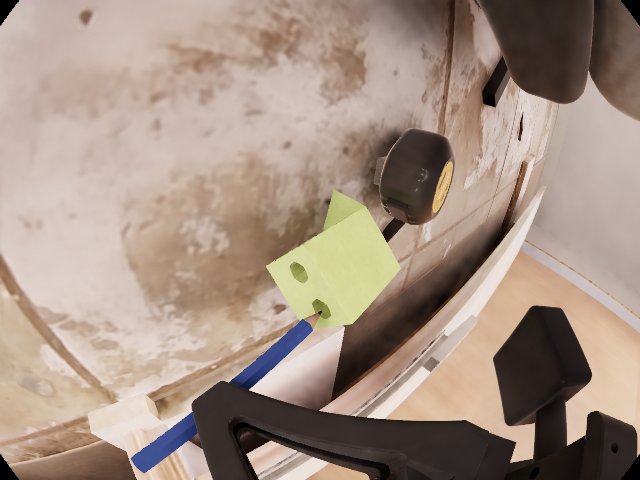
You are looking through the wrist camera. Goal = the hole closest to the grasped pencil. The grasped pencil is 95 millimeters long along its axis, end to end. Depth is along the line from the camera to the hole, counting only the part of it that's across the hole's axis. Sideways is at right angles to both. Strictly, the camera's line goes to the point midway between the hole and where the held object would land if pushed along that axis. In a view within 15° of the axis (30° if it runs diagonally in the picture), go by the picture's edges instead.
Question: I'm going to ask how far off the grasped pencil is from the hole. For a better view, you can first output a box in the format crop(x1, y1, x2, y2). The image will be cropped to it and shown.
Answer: crop(250, 260, 350, 360)
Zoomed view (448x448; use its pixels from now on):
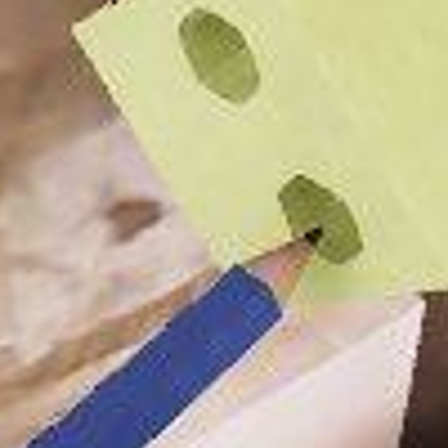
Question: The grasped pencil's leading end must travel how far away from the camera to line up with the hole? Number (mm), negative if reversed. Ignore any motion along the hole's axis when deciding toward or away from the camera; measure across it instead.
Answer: 3
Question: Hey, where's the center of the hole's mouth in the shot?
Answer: [319, 220]
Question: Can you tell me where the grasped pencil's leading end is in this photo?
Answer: [324, 227]
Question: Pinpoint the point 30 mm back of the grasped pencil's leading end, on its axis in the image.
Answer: [107, 427]
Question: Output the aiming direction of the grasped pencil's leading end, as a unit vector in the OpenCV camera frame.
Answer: [0.60, -0.41, 0.68]
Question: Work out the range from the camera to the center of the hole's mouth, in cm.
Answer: 11.9 cm
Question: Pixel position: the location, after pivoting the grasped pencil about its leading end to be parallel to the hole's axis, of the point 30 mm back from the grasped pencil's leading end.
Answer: [100, 420]
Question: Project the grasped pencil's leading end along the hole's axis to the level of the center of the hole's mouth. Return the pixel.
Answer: [336, 216]
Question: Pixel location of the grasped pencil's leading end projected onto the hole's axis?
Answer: [307, 232]
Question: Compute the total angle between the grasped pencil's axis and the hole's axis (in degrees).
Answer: 1.6 degrees
